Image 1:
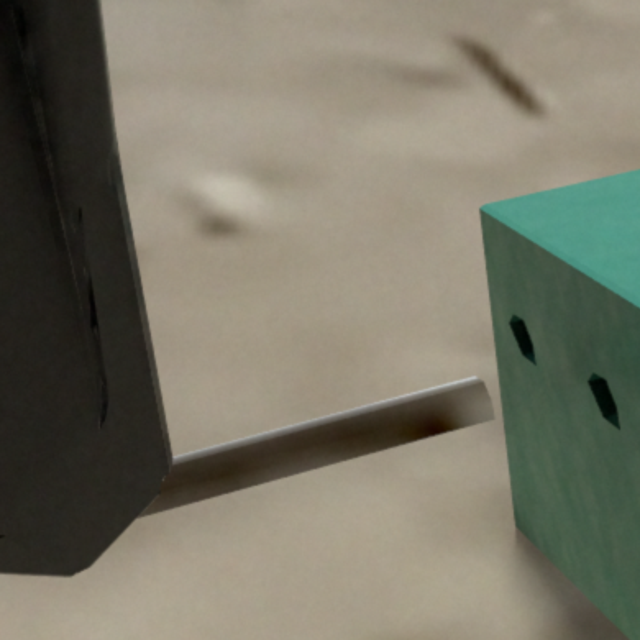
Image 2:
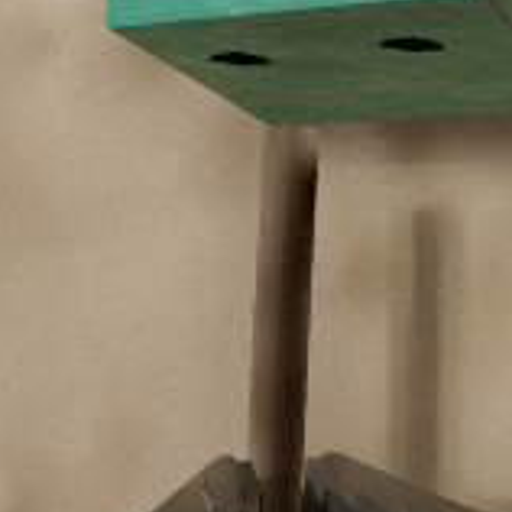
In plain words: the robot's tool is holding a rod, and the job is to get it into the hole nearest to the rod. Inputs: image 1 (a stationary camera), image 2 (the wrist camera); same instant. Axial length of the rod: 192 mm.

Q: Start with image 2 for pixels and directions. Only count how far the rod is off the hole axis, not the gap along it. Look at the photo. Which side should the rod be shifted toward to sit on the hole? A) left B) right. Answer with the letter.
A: A

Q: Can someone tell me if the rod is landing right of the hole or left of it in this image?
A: It's landing right of it.
